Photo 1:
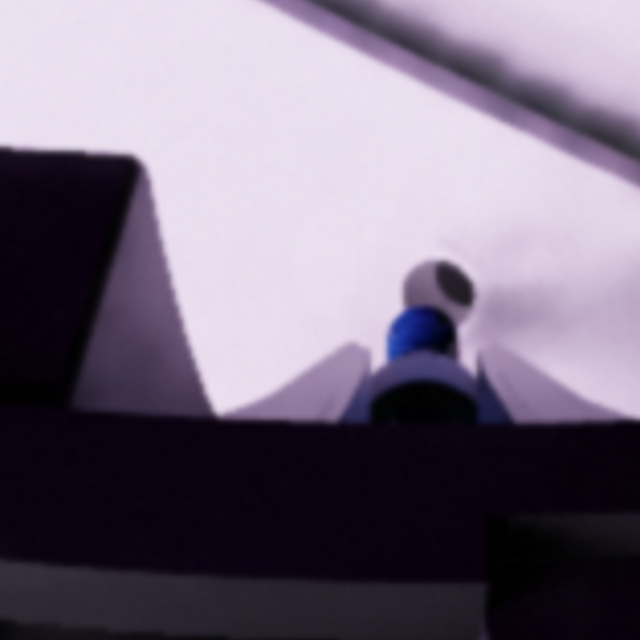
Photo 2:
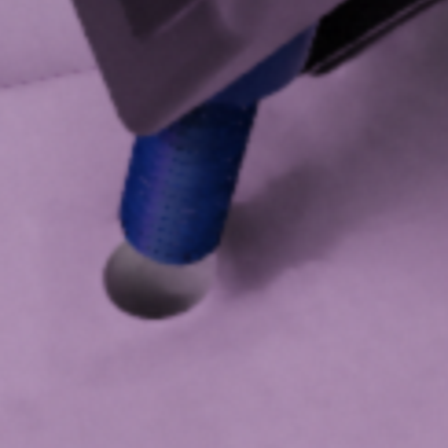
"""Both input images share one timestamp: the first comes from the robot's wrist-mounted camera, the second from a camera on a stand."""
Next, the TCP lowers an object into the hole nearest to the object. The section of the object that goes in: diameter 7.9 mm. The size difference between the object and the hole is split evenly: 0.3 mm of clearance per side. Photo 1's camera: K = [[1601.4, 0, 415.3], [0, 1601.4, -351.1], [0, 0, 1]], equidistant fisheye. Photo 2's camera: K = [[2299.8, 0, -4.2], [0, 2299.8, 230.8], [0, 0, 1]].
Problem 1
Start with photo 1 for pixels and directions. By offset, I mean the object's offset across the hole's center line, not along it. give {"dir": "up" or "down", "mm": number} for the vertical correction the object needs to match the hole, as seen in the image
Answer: {"dir": "up", "mm": 3.0}

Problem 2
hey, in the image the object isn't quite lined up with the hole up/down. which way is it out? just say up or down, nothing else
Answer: down

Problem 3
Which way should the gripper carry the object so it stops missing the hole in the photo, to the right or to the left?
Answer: It should carry it to the left.

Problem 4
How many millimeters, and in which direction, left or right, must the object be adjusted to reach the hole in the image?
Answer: 0.7 mm, left

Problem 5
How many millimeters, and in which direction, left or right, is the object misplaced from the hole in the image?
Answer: 0.7 mm, right

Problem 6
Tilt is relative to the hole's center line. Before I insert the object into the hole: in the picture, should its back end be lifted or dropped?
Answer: Lifted

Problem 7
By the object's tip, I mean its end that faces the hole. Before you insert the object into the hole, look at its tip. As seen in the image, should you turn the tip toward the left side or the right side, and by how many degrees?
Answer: The right side, 17 degrees

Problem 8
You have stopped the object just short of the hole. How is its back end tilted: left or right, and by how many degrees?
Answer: Right, 17°

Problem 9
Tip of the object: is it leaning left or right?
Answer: Left.
